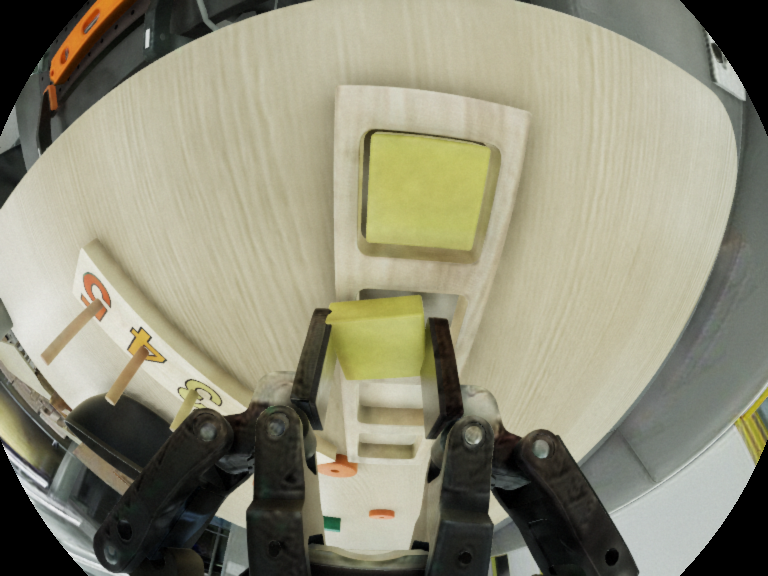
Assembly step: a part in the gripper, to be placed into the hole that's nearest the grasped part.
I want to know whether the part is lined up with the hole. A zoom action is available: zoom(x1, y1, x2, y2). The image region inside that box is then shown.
zoom(210, 180, 520, 490)
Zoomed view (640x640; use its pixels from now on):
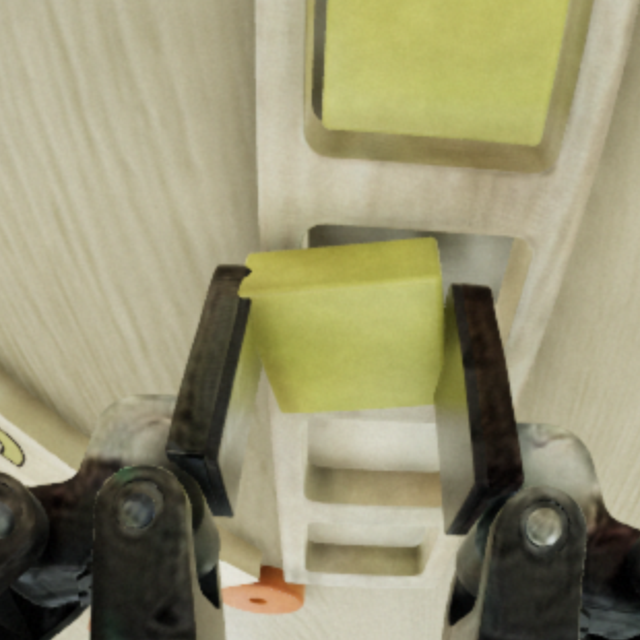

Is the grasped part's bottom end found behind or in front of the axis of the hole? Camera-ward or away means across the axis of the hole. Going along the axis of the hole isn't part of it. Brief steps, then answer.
Leading end at (352, 311), hole at (409, 318)
Gap along the axis ≈ 1.0 mm
Pushed straight in, it lands at (352, 307)
Its miss has a component of 11.5 px toward the viewer
Scale that way ≈ 4.09 px/mm
Offset = 11.5 / 4.09 = 2.8 mm
=> In front

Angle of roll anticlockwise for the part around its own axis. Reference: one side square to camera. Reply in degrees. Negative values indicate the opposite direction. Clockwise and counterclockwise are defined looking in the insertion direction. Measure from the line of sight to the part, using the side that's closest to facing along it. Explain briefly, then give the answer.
Across its leading end, its midline runs from (267, 317) to (440, 304)
Square to the camera, that would run from (265, 307) to (440, 314)
So it's rolled about 10° anticlockwise
=> 10

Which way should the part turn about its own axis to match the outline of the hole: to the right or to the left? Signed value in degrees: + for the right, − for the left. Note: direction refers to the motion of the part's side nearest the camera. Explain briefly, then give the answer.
Across its leading end, its midline runs from (267, 317) to (440, 304)
Matched to the hole, that would run from (265, 305) to (439, 316)
So it's rolled about 12° to the left
=> 12

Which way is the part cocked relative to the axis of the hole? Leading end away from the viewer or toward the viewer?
Toward

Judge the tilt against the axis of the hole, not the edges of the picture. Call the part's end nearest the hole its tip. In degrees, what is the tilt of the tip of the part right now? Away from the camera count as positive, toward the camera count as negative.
-3°

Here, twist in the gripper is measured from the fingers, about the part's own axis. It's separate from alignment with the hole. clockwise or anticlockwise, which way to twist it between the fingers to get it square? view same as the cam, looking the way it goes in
clockwise
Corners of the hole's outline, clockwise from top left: (302, 222), (538, 238), (491, 390), (300, 381)
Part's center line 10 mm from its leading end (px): (350, 353)
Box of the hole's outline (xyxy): [300, 222, 538, 390]
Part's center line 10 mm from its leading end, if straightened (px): (351, 351)
